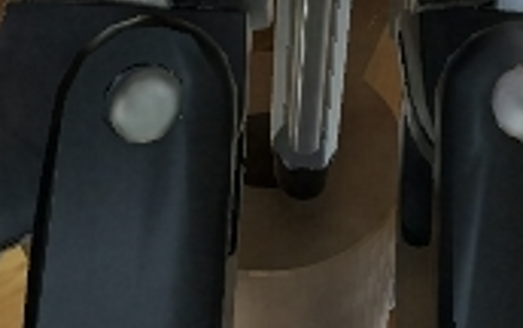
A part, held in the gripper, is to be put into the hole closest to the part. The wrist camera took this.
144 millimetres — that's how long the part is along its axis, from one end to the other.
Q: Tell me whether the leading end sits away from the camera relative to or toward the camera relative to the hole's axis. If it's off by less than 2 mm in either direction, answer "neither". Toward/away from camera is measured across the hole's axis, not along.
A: Toward
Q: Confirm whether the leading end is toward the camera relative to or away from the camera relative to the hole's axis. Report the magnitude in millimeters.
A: Toward, 6.7 mm
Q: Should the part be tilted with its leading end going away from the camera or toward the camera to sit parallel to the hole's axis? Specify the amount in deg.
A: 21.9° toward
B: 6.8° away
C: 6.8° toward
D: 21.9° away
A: C
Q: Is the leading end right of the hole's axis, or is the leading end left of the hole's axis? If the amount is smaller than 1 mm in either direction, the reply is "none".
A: Right
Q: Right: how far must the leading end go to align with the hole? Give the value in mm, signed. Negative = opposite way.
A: -4.4
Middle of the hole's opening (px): (271, 149)
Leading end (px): (301, 182)
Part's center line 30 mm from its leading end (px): (311, 41)
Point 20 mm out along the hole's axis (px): (276, 46)
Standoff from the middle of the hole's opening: 1.1 mm
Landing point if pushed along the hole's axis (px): (300, 188)
